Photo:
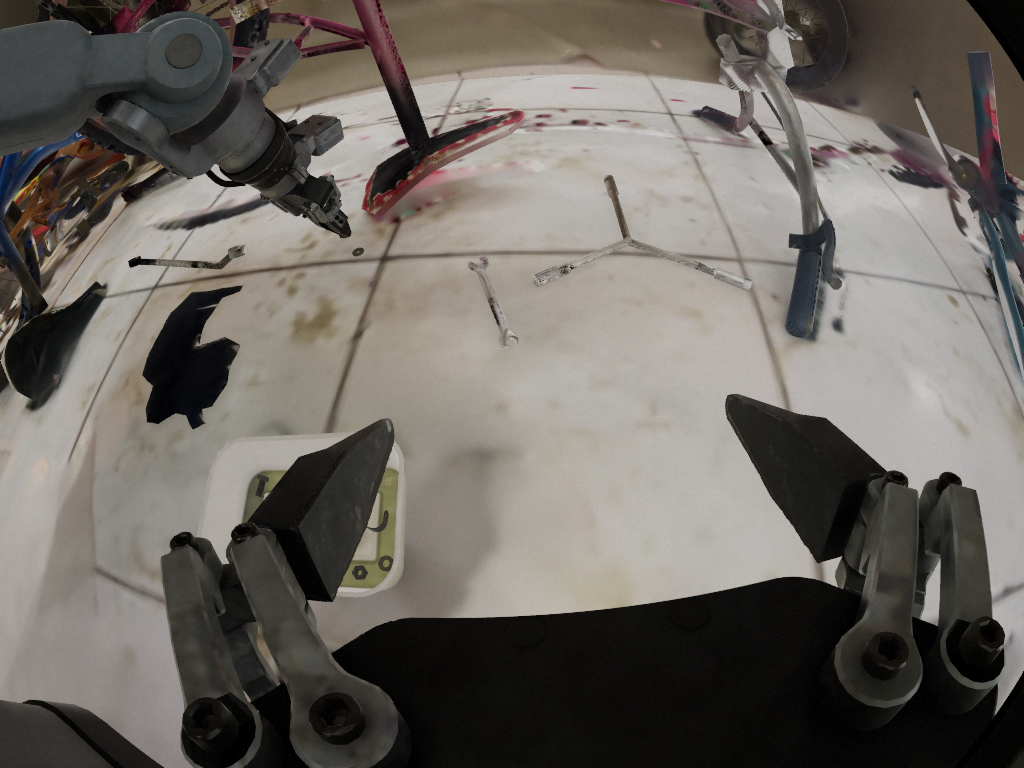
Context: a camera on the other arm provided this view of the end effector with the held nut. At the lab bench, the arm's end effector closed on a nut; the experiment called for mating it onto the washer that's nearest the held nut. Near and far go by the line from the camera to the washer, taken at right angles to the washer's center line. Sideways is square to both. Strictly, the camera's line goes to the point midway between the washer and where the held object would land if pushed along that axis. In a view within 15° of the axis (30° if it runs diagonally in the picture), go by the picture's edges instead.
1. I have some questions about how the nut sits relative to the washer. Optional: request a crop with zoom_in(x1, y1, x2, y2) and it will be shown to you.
zoom_in(300, 190, 400, 290)
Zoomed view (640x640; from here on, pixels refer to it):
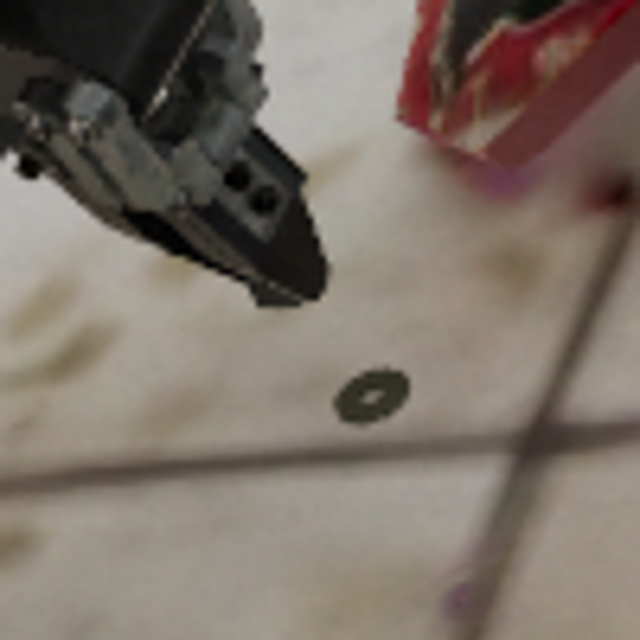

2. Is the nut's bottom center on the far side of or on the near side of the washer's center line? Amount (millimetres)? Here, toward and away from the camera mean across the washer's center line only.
Can't tell exactly from this view: probably between 7.0 mm to the near side and 3.0 mm to the far side. I'd look again from closer, or from another side.

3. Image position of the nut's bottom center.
(289, 285)

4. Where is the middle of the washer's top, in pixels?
(370, 392)

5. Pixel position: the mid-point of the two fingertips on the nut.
(293, 281)

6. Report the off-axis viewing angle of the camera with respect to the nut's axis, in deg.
52 degrees

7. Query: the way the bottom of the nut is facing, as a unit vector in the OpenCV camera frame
[-0.02, 0.49, 0.87]

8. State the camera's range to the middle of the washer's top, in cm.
59.4 cm

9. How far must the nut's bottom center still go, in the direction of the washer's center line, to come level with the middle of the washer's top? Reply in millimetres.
34.0 mm

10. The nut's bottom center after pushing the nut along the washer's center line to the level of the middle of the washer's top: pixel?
(343, 415)
